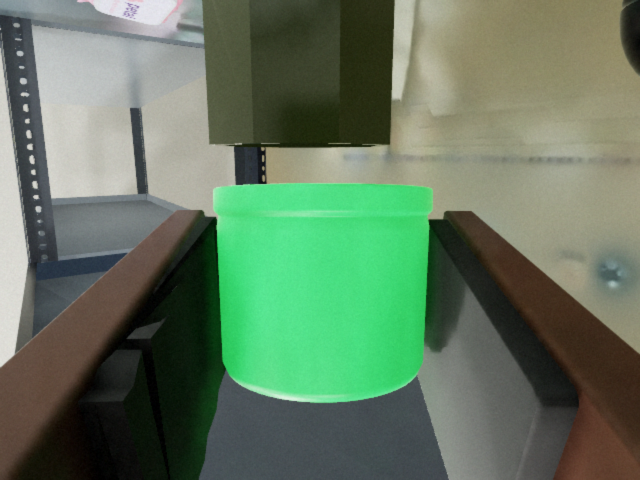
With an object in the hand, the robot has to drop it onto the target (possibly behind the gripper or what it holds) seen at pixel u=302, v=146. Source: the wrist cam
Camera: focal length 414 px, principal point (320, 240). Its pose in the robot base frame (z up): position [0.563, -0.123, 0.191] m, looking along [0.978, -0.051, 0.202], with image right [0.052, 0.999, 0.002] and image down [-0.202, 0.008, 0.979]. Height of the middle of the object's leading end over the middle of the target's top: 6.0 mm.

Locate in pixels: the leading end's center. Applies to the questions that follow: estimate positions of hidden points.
(322, 189)
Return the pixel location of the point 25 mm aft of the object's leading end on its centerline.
(322, 360)
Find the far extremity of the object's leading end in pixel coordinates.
(320, 193)
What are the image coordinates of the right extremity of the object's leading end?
(428, 189)
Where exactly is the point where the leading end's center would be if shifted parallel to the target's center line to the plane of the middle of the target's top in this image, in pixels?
(322, 146)
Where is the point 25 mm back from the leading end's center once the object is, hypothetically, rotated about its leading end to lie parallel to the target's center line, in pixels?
(322, 352)
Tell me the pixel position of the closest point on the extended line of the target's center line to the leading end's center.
(302, 189)
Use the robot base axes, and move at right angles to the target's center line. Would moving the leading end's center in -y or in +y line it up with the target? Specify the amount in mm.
-y, 2.9 mm
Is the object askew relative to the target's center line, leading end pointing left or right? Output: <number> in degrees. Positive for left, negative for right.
0
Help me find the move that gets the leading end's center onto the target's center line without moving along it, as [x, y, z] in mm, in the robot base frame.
[0.1, -2.9, 0.0]
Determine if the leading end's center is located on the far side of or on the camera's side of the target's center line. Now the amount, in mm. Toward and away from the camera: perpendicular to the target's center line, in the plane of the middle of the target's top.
Unclear from this view: somewhere between 16.0 mm to the camera's side and 3.0 mm to the far side. I'd look again from closer, or from another side.
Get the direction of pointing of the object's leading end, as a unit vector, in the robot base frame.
[0.13, 0.00, -0.99]
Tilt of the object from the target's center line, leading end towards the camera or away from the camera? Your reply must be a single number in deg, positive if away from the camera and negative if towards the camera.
7
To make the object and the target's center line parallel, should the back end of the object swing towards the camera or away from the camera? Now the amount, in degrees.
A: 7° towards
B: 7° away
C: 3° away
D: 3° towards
B
